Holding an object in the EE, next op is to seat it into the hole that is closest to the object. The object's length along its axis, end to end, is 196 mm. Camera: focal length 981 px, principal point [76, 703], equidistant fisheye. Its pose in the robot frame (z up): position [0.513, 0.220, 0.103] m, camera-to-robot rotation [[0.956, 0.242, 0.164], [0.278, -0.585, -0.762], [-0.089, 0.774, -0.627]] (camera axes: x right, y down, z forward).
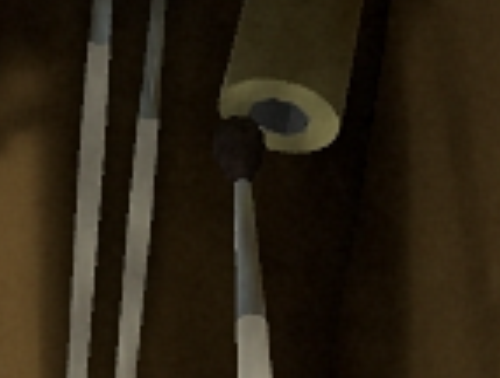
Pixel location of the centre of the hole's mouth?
[279, 117]
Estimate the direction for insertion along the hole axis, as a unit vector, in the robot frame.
[0.00, 0.62, -0.78]
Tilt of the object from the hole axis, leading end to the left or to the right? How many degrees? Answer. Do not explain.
Left, 12°
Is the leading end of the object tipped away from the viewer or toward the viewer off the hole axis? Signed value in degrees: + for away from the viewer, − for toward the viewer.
10
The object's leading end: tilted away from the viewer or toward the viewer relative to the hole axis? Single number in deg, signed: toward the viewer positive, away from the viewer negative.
-10
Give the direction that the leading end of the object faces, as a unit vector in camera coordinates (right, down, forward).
[0.03, -0.98, 0.19]
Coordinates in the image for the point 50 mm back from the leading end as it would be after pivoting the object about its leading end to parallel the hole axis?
[193, 303]
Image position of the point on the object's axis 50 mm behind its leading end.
[249, 291]
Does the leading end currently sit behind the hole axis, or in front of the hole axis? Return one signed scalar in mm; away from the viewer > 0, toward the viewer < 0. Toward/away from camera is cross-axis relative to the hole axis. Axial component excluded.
1.8
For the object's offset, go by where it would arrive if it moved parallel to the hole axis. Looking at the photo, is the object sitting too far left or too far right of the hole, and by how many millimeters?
Too far left, 9.1 mm
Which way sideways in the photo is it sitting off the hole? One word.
left
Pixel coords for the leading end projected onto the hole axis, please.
[276, 128]
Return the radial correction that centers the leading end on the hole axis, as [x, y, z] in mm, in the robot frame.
[8.6, 2.9, 2.3]
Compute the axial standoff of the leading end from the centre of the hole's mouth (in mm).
3.7 mm
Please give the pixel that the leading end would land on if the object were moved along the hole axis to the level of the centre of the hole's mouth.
[240, 112]
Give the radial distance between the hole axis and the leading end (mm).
9.3 mm
